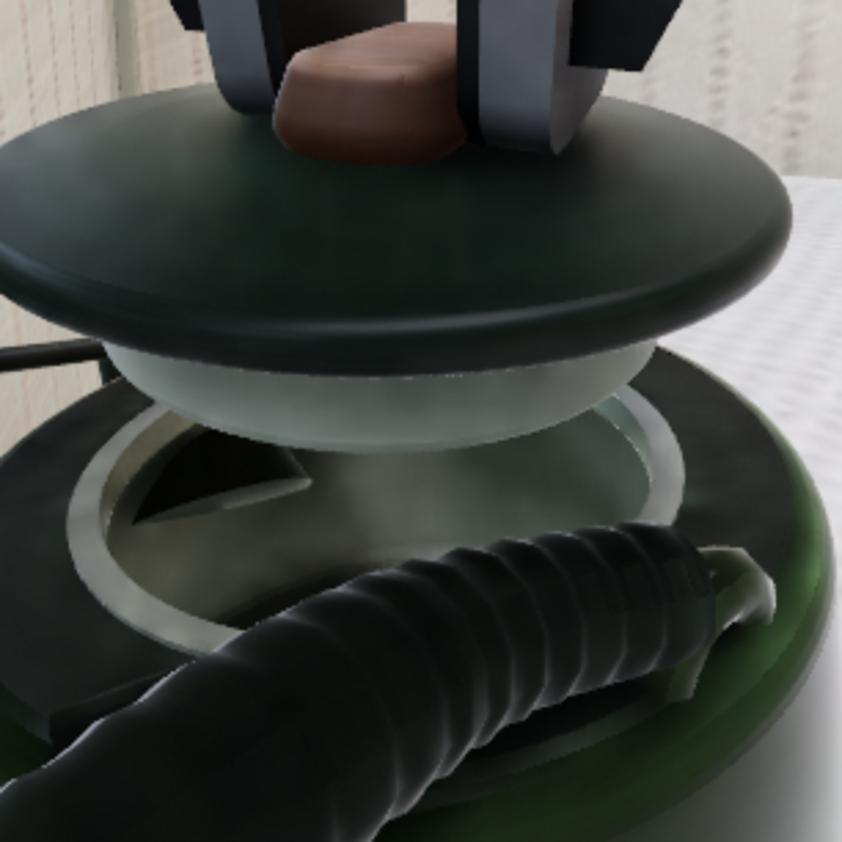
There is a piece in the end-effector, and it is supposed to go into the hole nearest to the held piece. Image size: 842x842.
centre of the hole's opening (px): [377, 444]
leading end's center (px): [385, 298]
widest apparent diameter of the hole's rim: 557 px
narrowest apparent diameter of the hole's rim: 287 px
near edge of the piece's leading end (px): [402, 462]
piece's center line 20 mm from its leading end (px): [383, 60]
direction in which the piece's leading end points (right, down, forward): [-0.02, 0.86, 0.51]
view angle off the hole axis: 60.2°
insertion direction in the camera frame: [0.06, 0.91, 0.41]
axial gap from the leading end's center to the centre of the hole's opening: 17.0 mm
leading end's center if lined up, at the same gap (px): [361, 285]
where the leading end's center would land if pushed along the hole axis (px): [399, 464]

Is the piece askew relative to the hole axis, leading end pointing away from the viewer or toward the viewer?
away

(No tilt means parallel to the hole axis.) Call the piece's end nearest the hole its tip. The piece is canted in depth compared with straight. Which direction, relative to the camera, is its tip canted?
Away from the camera

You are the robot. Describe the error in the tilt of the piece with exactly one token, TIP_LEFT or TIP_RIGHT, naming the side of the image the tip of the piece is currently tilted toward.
TIP_LEFT

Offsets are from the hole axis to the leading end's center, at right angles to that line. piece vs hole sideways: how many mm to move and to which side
2.0 mm, left

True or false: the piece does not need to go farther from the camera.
False
